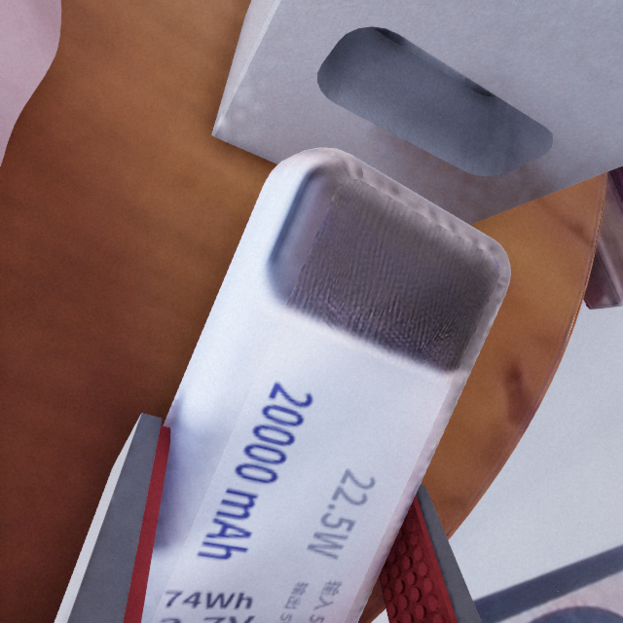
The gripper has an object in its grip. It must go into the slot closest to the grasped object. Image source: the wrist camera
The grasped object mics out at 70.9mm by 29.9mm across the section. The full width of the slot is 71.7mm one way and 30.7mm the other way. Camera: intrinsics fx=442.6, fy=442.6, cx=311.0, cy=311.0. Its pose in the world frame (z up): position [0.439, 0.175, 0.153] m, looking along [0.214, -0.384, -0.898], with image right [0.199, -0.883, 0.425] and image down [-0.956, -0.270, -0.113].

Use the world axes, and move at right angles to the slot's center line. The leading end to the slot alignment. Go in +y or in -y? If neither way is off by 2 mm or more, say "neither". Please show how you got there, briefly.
Move right ≈ 4.1 mm, along [0.00, -0.83, 0.56]
Move away from the camera ≈ 5.1 mm, along [0.00, -0.56, -0.83]
y: 4.1 × -0.83 + 5.1 × -0.56 = -6.3 mm
Answer: -y
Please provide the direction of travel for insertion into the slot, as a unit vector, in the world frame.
[1.00, 0.00, 0.00]
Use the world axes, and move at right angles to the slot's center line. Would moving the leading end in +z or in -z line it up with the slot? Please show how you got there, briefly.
Move right ≈ 4.1 mm, along [0.00, -0.83, 0.56]
Move away from the camera ≈ 5.1 mm, along [0.00, -0.56, -0.83]
z: 4.1 × 0.56 + 5.1 × -0.83 = -1.9 mm
Answer: -z
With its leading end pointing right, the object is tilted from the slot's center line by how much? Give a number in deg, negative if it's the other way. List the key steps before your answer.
Leading end at (408,198)
50 mm back along its center line: (333,371)
If it were straight, that would be at (376,387)
The difference has a component of 48.6 px left
At about 3.96 px/mm, that's 48.6 / 3.96 = 12.3 mm
Its rear end leans asin(12.3 / 50) = 14° that way, so its leading end points right
Answer: 14
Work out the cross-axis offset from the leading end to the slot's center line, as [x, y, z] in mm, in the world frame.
[0.0, -6.3, -1.9]
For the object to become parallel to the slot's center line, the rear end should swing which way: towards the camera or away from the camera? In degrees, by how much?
Towards, 13°
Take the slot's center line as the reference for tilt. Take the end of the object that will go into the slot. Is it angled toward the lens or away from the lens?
Toward the lens
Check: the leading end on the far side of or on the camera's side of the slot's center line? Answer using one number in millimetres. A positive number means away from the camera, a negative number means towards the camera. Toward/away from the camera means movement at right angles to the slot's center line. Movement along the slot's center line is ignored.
-5.1
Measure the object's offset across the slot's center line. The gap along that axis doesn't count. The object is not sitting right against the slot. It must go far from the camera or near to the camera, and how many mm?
Far from the camera, by 5.1 mm.
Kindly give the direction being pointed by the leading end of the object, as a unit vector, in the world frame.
[0.95, -0.08, 0.31]
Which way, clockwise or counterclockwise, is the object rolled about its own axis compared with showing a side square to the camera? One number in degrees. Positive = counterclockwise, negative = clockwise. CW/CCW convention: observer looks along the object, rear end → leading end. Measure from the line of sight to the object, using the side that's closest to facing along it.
-29
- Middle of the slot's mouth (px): (437,115)
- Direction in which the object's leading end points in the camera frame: [0.39, -0.92, -0.05]
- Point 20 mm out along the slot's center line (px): (427,177)
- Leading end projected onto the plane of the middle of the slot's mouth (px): (424,102)
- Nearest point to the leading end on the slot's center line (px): (422,209)
